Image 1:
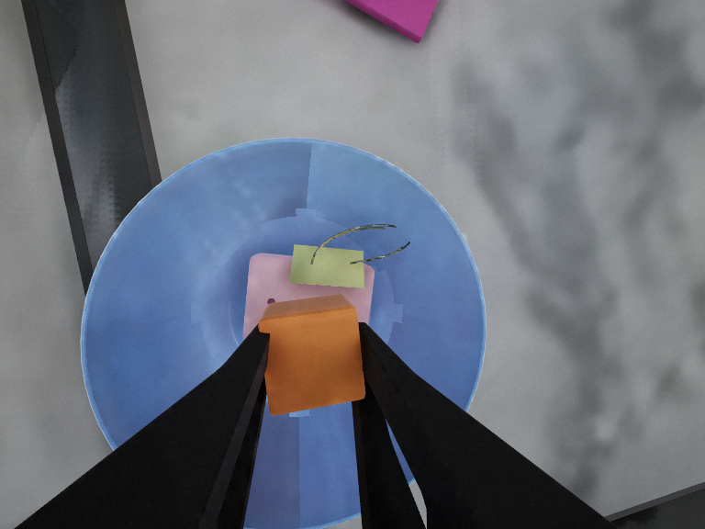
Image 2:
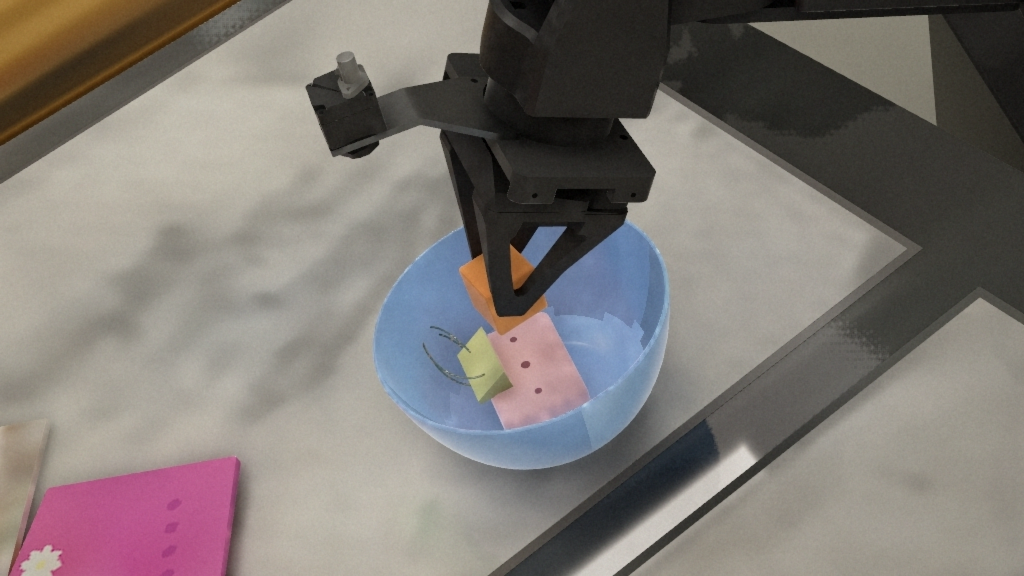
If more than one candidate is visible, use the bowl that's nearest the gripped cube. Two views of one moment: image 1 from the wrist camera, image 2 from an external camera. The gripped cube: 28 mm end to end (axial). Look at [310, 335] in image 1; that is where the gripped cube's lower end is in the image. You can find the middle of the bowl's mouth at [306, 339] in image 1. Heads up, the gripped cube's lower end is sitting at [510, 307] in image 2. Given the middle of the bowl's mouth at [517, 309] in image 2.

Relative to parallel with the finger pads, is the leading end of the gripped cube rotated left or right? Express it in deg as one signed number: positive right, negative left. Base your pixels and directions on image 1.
0

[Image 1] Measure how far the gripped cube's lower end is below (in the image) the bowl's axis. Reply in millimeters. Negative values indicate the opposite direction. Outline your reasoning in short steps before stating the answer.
Leading end at [310, 335], bowl at [306, 339]
Gap along the axis ≈ 2.1 mm
Pushed straight in, it lands at [310, 333]
Its miss has a component of 5.6 px toward the top of the picture
Scale that way ≈ 2.66 px/mm
Offset = 5.6 / 2.66 = 2.1 mm
Answer: -2.1
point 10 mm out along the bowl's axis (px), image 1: [307, 347]
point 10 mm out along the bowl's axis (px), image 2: [511, 295]
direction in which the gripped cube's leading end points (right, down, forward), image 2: [0.25, 0.67, 0.69]
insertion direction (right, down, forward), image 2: [0.27, 0.67, 0.69]
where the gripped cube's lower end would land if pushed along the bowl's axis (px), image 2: [512, 309]
